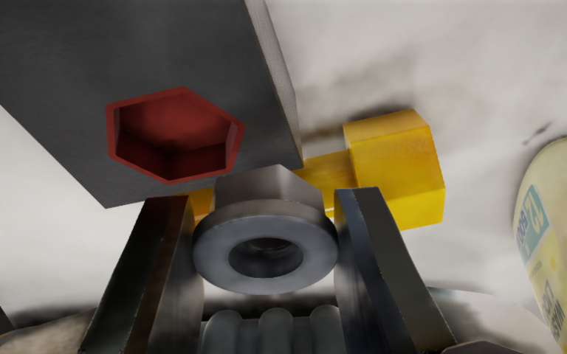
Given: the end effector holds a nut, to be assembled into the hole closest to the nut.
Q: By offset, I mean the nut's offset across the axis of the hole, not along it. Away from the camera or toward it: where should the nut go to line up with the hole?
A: Toward it

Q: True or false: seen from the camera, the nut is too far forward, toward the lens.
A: False

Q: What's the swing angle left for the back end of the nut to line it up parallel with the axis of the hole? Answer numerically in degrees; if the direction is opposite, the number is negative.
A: -1.3

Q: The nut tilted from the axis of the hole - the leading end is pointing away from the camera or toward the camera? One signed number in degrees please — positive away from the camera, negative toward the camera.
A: 5.0

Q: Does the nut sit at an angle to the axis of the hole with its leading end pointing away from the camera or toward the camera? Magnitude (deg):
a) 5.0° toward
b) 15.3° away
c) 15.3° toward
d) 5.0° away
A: d

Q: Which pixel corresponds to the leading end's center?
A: (263, 202)

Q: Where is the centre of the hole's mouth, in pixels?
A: (174, 141)

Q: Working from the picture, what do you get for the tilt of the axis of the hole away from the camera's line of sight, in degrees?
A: 49.5°

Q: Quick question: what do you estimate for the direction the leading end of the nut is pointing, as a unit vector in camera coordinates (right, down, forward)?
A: [-0.06, -0.75, 0.66]

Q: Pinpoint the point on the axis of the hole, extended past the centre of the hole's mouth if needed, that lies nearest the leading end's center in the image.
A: (170, 198)

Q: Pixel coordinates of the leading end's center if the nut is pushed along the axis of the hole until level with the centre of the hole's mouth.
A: (260, 146)

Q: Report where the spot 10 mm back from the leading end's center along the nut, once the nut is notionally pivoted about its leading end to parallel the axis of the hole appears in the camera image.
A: (266, 252)
